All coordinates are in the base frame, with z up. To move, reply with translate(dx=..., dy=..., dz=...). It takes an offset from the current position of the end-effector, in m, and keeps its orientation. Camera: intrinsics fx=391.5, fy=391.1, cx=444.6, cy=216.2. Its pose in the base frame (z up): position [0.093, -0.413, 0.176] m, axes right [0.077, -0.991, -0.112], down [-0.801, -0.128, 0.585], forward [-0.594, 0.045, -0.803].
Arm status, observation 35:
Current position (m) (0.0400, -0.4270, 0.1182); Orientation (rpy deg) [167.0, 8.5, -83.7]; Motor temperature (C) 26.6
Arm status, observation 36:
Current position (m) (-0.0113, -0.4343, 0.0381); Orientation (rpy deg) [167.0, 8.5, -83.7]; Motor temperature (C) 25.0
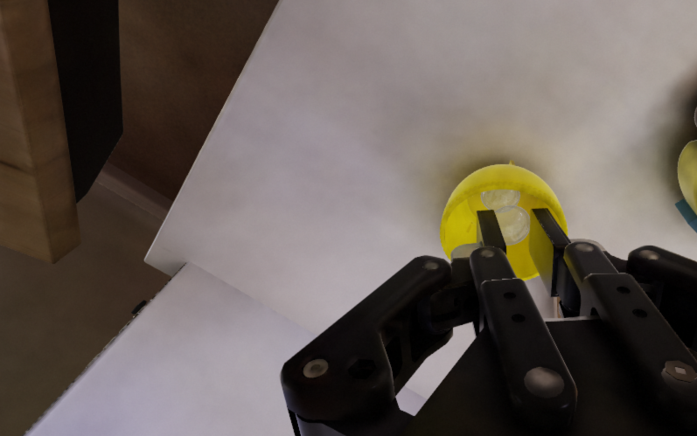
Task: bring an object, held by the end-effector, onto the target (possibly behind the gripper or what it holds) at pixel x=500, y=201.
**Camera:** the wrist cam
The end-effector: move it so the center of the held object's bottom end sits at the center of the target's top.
translate(dx=-0.0050, dy=0.0028, dz=-0.0237)

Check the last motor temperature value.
25.0 C

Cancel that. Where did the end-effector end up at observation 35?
(0.0400, -0.4270, 0.1182)

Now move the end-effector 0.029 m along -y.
translate(dx=0.0000, dy=-0.0290, dz=0.0000)
